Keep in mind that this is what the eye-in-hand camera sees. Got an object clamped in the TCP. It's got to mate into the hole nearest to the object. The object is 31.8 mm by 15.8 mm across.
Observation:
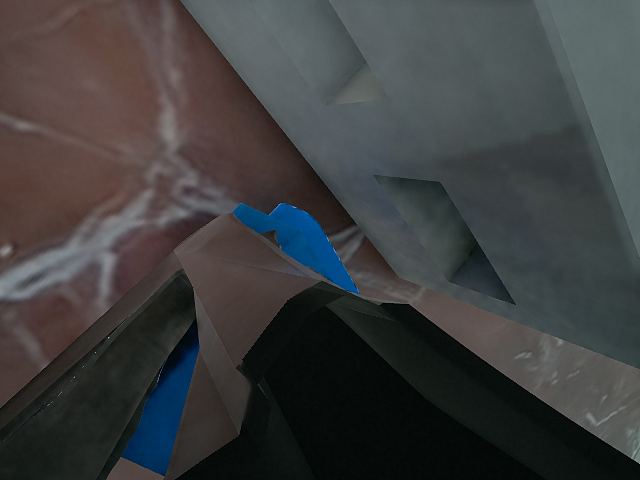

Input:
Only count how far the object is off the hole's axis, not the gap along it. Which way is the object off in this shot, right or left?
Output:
It's off to the left.
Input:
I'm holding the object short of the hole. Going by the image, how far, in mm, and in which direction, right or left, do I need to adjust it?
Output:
16.3 mm, right
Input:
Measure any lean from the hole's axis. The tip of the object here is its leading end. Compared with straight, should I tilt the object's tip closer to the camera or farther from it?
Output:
Closer to the camera.
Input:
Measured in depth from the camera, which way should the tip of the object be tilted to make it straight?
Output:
Toward the camera
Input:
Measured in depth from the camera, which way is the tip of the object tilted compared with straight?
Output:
Away from the camera
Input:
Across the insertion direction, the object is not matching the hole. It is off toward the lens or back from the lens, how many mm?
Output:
Toward the lens, 1.1 mm.
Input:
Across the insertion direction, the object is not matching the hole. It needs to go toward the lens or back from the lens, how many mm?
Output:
Back from the lens, 1.1 mm.
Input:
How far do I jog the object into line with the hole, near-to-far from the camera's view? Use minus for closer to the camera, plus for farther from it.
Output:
+1.1 mm
